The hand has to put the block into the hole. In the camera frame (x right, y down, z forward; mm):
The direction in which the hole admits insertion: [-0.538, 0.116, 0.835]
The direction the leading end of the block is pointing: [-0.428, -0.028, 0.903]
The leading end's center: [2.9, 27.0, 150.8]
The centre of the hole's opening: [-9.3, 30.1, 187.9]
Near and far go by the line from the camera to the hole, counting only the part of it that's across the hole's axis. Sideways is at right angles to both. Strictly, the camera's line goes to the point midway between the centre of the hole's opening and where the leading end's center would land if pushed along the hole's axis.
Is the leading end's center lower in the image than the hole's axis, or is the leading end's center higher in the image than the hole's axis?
Lower
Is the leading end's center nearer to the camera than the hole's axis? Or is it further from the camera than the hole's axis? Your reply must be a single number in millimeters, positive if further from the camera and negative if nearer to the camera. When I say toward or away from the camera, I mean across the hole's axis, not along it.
-9.6
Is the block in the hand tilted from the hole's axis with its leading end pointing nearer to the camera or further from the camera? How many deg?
Further, 6°
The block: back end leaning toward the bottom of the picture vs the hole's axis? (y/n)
Yes
